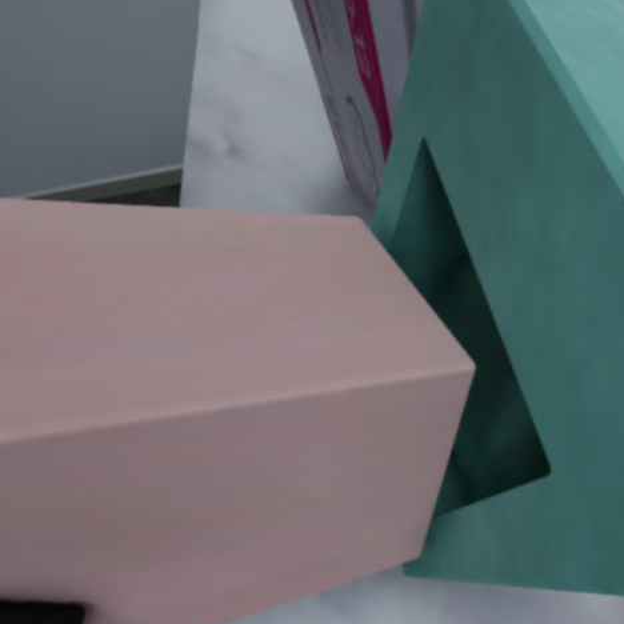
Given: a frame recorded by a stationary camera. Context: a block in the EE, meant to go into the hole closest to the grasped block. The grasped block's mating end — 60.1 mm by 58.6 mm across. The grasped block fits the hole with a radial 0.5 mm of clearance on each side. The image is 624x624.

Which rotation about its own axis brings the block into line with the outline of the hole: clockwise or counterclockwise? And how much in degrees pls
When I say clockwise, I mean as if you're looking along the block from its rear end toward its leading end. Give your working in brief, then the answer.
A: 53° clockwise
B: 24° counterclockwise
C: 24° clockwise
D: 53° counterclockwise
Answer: Across its leading end, its midline runs from (384, 464) to (403, 268)
Matched to the hole, that would run from (373, 431) to (426, 313)
So it's rolled about 24° counterclockwise
Answer: C
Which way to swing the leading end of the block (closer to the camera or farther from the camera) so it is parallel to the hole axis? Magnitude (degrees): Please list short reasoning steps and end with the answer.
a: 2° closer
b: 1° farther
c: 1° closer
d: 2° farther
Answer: If it were straight, the block would be seen about 71° from end-on
It's seen about 73° from end-on
Its rear end leans 73 - 71 = 2° farther from the camera, so its leading end points closer to the camera
Answer: d
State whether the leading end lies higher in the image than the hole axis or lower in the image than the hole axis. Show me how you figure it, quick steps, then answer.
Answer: Leading end at (391, 390), hole at (415, 374)
Gap along the axis ≈ 3.1 mm
Pushed straight in, it lands at (403, 389)
Its miss has a component of 13.4 px down in the image
Scale that way ≈ 4.3 px/mm
Offset = 13.4 / 4.3 = 3.1 mm
Answer: lower
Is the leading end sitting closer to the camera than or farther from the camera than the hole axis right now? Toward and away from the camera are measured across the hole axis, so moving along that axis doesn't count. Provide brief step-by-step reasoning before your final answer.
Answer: Leading end at (391, 390), hole at (415, 374)
Gap along the axis ≈ 3.1 mm
Pushed straight in, it lands at (403, 389)
Its miss has a component of 13.6 px farther from the camera
Scale that way ≈ 1.61 px/mm
Offset = 13.6 / 1.61 = 8.4 mm
Answer: farther
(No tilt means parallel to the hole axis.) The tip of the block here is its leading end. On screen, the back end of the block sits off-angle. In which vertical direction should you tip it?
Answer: Up
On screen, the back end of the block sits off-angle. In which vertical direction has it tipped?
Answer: Down
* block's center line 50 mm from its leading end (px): (140, 428)
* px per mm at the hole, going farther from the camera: 1.8
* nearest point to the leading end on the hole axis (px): (403, 375)
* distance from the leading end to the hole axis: 9.0 mm
